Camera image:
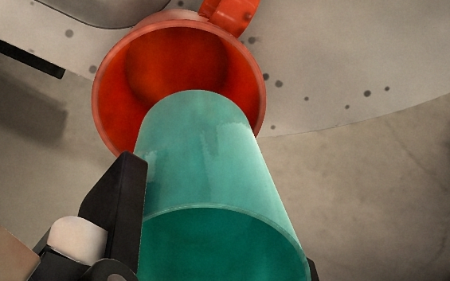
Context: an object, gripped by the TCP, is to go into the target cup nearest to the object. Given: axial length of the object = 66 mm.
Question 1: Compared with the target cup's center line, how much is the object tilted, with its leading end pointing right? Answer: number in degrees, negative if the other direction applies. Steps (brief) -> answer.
Leading end at (194, 137)
50 mm back along its center line: (200, 242)
If it were straight, that would be at (204, 228)
The difference has a component of 5.5 px left
At about 3.99 px/mm, that's 5.5 / 3.99 = 1.4 mm
Its back end leans asin(1.4 / 50) = 2° that way, so its leading end points right
Answer: 2
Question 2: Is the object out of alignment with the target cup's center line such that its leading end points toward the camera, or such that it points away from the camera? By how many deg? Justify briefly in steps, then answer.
If it were straight, the object would be seen about 27° from end-on
It's seen about 32° from end-on
Its back end leans 32 - 27 = 5° away from the camera, so its leading end points toward the camera
Answer: Toward, 5°
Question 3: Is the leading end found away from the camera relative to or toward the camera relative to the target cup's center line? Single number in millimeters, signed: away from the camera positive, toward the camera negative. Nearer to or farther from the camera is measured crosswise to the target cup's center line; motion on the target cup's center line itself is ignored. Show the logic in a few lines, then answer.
Leading end at (194, 137), target cup at (178, 105)
Gap along the axis ≈ 5.1 mm
Pushed straight in, it lands at (194, 131)
Its miss has a component of 27.0 px away from the camera
Scale that way ≈ 2.71 px/mm
Offset = 27.0 / 2.71 = 10.0 mm
Answer: 10.0
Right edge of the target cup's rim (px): (260, 98)
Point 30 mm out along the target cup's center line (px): (180, 147)
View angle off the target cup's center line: 23°
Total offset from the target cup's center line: 10.9 mm
